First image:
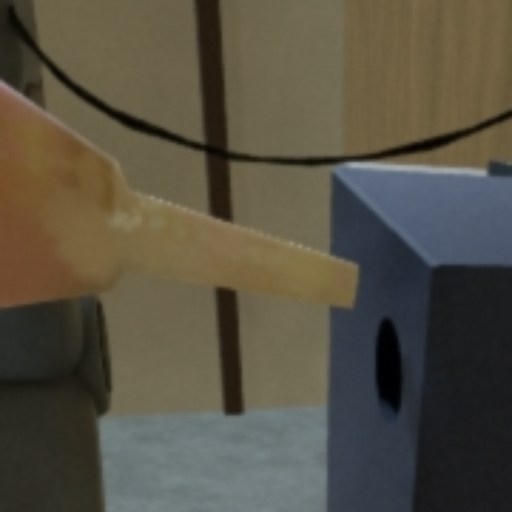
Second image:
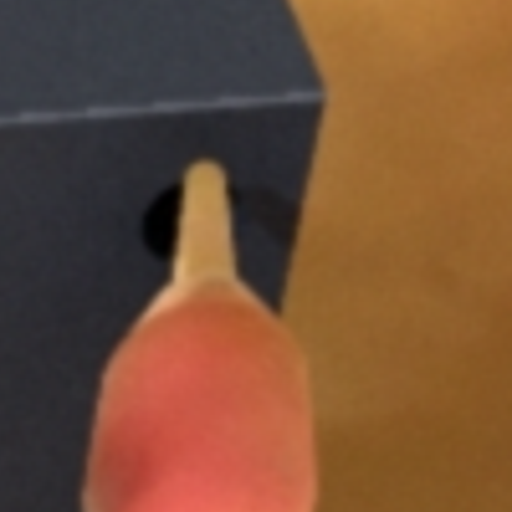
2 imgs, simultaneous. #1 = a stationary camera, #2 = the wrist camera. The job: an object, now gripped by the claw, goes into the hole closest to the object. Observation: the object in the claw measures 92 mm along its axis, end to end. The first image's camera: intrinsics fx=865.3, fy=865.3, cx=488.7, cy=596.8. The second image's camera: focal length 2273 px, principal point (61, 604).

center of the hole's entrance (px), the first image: (388, 372)
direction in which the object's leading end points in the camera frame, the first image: [0.96, 0.12, 0.25]
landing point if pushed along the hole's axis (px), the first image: (390, 287)
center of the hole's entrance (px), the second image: (192, 222)
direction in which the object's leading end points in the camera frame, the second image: [0.03, -0.71, 0.71]
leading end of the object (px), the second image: (204, 180)

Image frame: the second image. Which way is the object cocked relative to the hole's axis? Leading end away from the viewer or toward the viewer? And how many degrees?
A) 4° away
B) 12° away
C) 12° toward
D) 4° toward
B
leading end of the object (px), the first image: (355, 286)

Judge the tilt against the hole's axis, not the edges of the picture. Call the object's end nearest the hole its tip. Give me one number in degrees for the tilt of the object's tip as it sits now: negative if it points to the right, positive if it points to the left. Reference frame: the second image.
-10°

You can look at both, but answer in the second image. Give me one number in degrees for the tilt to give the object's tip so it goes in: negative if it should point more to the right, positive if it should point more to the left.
+10°
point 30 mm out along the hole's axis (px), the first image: (15, 382)

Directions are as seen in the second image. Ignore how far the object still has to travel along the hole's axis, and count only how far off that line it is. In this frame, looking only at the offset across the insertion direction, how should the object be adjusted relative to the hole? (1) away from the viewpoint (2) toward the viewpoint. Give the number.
1

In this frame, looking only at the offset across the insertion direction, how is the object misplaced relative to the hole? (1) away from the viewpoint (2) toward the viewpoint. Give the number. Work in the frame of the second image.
2
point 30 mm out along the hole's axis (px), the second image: (287, 498)
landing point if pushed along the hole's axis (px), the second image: (195, 154)
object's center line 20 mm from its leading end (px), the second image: (209, 338)

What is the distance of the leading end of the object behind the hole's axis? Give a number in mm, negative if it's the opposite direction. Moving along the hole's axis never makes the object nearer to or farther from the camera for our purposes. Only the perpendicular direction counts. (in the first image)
-2
